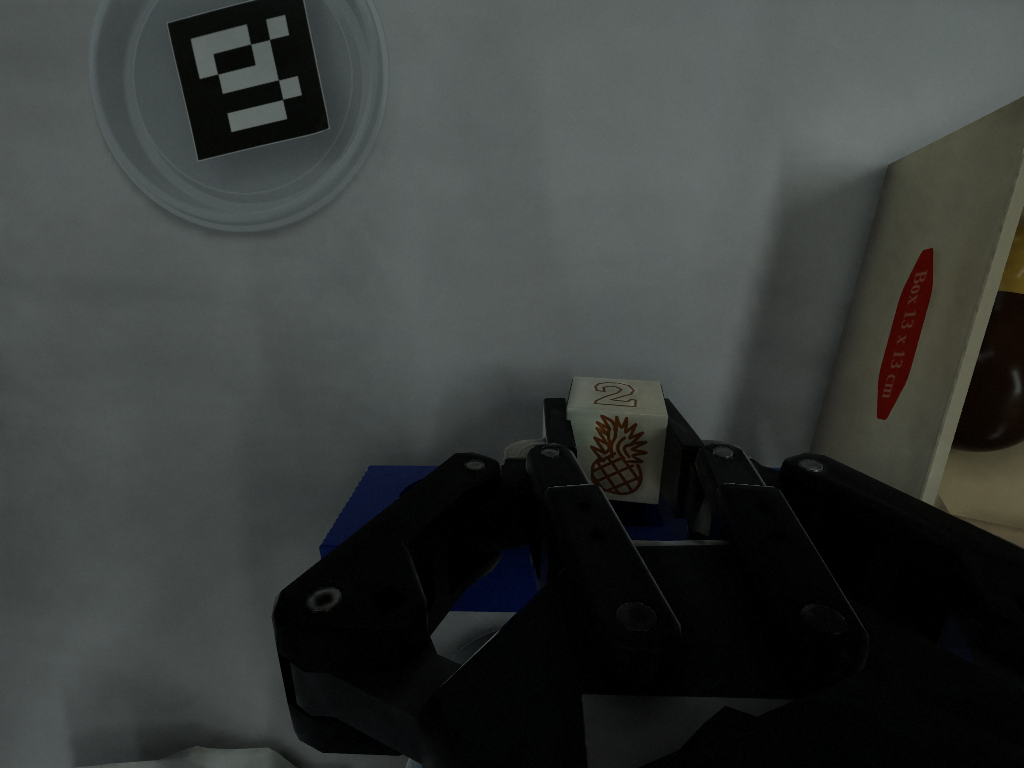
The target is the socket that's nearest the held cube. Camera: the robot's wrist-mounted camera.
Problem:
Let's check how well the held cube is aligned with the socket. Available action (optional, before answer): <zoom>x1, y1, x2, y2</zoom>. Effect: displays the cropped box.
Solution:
<zoom>510, 350, 740, 580</zoom>
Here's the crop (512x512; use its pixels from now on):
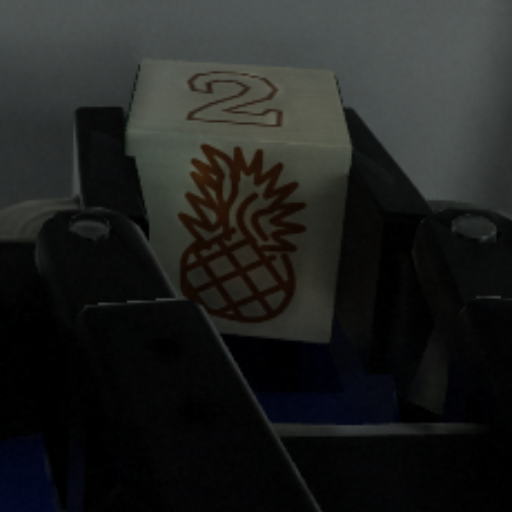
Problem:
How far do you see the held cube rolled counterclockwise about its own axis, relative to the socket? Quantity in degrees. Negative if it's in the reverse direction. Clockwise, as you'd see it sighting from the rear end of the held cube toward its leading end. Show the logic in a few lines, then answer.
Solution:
Across its leading end, its midline runs from (124, 272) to (324, 290)
Matched to the socket, that would run from (124, 278) to (322, 283)
So it's rolled about 8° clockwise
Answer: -8
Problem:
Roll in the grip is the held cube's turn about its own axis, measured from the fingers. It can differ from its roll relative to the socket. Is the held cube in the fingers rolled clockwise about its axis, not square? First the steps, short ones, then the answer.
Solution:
Across its leading end, its midline runs from (124, 272) to (324, 290)
Square in the fingers, that would run from (124, 280) to (321, 281)
So it's rolled about 10° clockwise
Answer: Yes
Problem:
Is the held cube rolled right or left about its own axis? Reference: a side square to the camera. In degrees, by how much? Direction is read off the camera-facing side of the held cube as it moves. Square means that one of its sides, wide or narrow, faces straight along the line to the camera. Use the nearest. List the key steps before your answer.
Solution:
Across its leading end, its midline runs from (124, 272) to (324, 290)
Square to the camera, that would run from (124, 270) to (324, 292)
So it's rolled about 2° right
Answer: Right, 2°
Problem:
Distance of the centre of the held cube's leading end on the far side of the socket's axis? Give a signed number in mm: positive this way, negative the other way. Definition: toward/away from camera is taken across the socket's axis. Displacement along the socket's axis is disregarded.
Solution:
2.5
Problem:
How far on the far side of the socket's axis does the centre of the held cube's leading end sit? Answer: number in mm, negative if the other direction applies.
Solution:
2.5
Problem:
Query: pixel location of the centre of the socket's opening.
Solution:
(219, 330)
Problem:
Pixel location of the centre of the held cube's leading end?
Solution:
(222, 281)
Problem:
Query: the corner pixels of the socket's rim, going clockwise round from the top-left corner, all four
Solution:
(113, 278), (301, 279), (346, 393), (122, 390)
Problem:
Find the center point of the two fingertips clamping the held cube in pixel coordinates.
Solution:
(208, 168)
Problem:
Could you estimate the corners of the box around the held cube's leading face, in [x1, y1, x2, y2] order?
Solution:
[115, 226, 332, 346]
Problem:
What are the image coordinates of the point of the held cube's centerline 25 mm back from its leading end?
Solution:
(234, 127)
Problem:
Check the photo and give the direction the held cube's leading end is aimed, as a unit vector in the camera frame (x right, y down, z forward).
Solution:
[0.00, 0.94, 0.35]
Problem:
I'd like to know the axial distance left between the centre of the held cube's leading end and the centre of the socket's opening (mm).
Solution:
7.1 mm
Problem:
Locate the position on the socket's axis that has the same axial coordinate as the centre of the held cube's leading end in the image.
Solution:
(221, 289)
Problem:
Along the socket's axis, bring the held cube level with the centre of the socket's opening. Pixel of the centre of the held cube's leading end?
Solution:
(220, 321)
